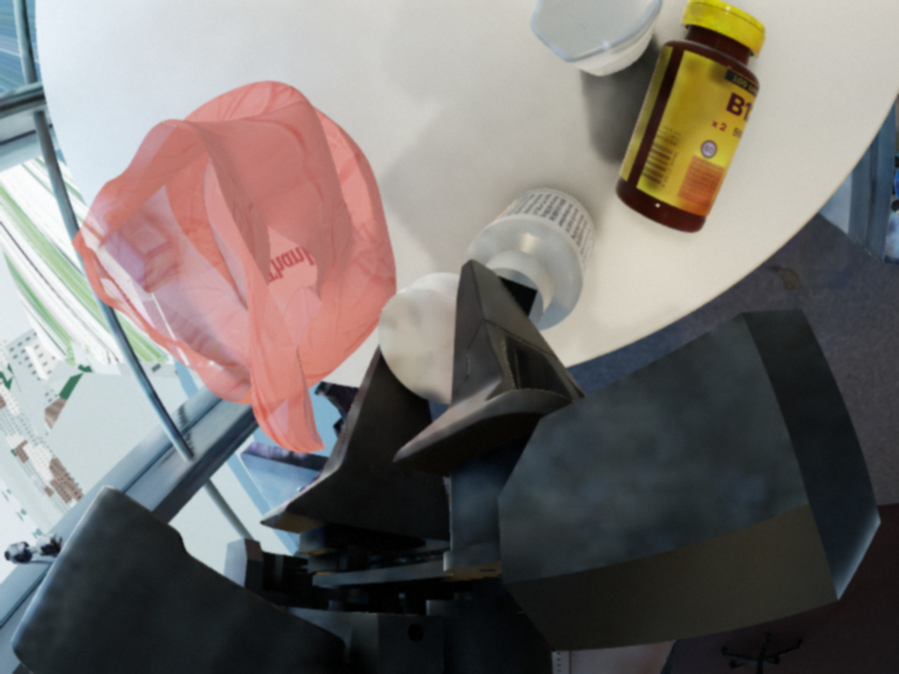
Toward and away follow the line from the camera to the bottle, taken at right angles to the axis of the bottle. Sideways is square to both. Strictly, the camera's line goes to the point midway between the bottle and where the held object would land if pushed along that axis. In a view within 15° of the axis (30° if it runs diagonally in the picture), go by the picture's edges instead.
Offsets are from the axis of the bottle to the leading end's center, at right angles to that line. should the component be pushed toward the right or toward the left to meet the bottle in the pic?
toward the right
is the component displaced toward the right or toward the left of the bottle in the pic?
toward the left
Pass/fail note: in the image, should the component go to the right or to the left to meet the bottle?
To the right
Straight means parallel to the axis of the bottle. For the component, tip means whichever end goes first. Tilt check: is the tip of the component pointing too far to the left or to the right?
right
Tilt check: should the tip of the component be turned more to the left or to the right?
left
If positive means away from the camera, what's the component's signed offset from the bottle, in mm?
-5.2 mm
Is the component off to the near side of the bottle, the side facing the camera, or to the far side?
near
